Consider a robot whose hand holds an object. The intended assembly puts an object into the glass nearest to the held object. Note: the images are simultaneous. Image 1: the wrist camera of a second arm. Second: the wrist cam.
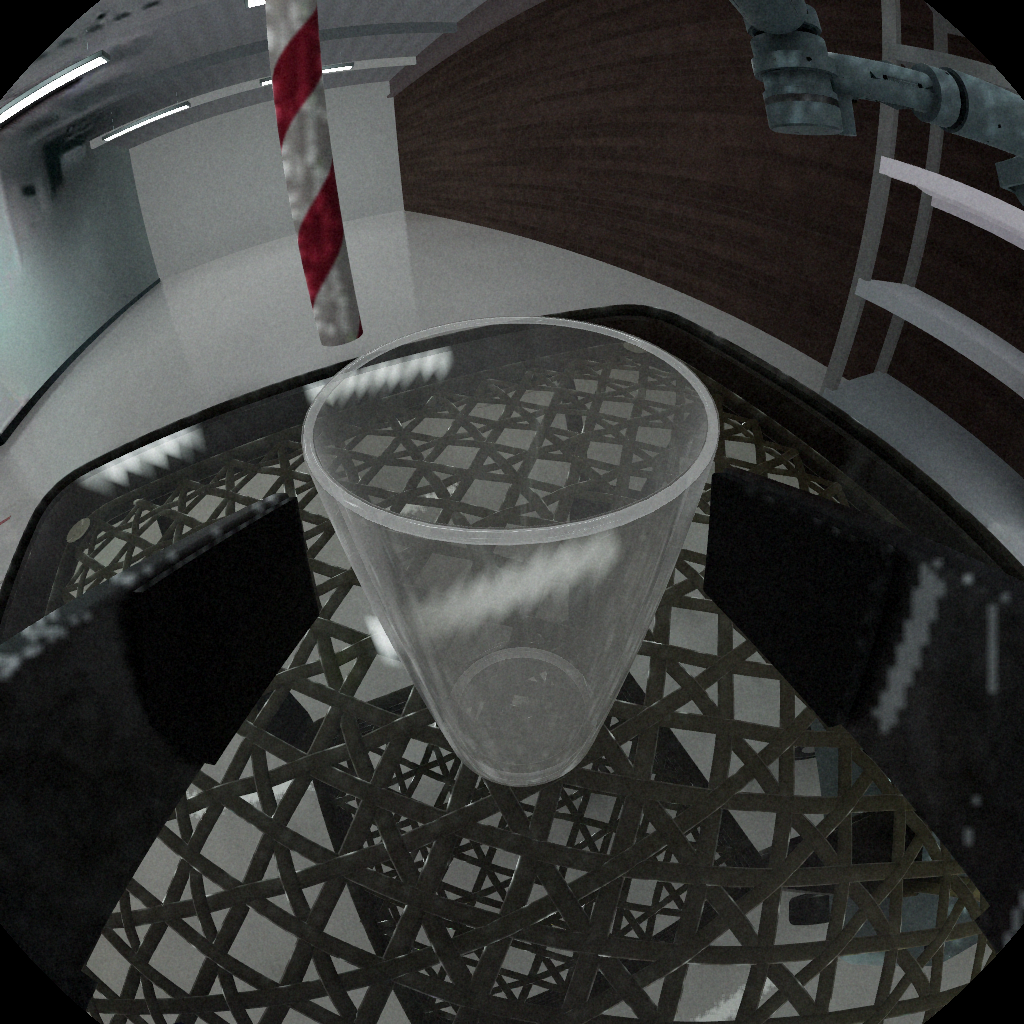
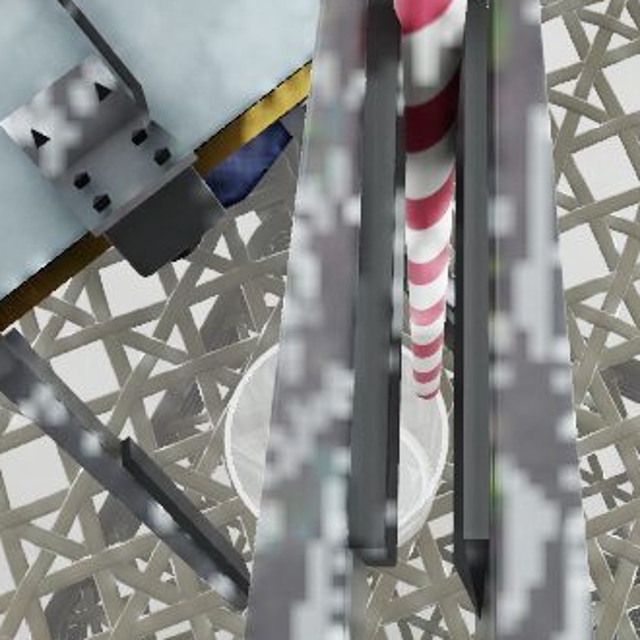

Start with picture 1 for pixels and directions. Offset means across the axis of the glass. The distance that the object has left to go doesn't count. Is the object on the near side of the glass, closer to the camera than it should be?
No

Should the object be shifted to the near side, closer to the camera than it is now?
Yes

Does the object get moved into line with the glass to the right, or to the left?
right
